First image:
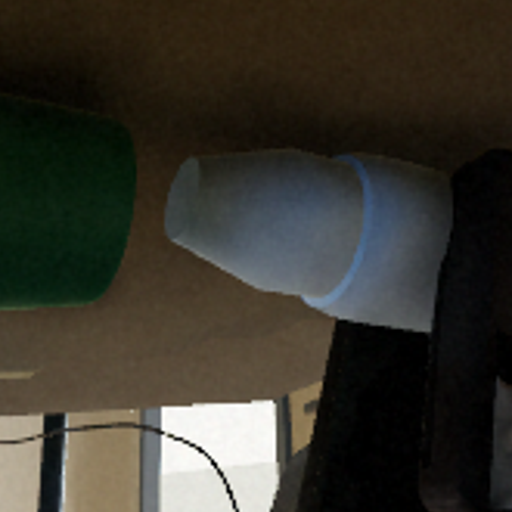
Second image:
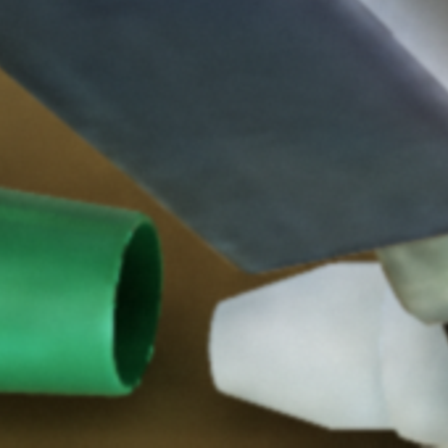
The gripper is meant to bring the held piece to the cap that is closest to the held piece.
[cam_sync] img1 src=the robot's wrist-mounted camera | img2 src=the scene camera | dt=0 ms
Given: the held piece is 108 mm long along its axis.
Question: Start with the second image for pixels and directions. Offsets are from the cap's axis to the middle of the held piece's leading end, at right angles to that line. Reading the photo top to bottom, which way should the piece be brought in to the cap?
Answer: Toward the top
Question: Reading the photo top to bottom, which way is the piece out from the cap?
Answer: Toward the bottom
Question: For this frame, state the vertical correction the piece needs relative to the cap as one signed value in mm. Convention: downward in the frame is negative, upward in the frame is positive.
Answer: +2.9 mm
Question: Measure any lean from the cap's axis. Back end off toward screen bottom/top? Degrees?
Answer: Toward screen top, 6°
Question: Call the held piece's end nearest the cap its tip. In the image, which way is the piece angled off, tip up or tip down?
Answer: Tip down
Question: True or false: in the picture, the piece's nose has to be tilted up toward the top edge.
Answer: True
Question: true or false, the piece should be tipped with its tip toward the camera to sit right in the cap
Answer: true
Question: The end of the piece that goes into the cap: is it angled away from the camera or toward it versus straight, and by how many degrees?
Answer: Away from the camera, 4°
